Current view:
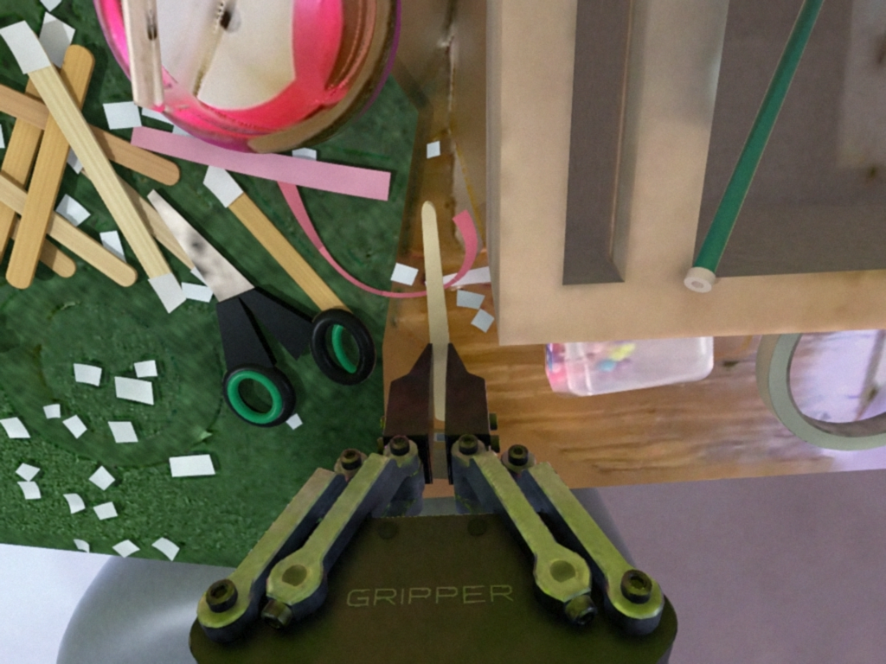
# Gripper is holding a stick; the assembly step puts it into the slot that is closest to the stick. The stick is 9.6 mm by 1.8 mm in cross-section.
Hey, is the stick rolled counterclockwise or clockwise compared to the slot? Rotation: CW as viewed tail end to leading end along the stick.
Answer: Counterclockwise
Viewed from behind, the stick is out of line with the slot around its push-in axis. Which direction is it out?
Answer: Counterclockwise
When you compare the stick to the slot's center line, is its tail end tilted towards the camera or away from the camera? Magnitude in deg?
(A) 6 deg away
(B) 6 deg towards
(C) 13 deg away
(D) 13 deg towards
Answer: A
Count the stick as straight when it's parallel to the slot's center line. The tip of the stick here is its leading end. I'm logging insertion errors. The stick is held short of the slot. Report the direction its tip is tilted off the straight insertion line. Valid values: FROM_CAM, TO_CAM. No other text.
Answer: TO_CAM
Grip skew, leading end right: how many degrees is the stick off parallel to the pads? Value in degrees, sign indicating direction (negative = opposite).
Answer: 0
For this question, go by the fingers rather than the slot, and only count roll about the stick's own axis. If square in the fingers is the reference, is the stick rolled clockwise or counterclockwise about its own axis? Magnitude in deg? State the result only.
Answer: 0 deg
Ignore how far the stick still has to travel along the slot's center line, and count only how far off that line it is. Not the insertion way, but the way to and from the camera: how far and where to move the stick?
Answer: 1.9 mm closer to the camera
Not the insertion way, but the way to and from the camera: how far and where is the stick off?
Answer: 1.9 mm too far from the camera
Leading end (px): [446, 419]
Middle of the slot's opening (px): [448, 437]
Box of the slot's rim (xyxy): [435, 433, 461, 442]
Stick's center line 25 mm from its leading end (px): [443, 384]
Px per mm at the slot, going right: 2.2
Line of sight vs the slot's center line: 27 deg
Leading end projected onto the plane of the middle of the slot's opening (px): [447, 434]
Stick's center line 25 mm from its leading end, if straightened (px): [443, 389]
